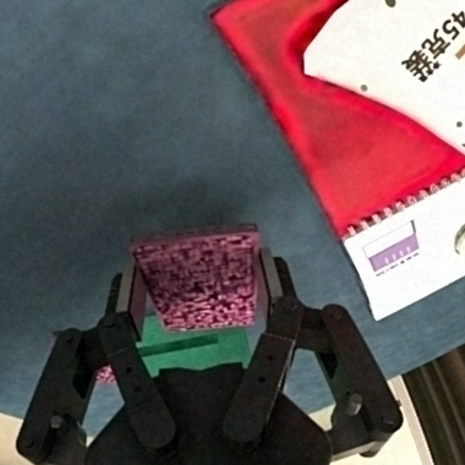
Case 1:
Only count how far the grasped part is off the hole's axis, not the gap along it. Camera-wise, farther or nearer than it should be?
Nearer
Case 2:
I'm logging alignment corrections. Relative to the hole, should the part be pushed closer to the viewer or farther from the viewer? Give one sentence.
It should be pushed farther from the viewer.
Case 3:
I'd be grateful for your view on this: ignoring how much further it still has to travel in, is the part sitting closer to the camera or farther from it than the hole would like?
closer
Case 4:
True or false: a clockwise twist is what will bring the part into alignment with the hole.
False
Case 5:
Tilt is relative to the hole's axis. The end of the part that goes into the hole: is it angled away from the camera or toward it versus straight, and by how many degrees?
Away from the camera, 6°
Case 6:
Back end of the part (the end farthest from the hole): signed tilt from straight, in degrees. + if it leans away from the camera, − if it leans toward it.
-6°
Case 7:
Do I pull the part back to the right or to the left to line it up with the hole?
left
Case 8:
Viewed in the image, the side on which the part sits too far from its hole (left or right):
Right
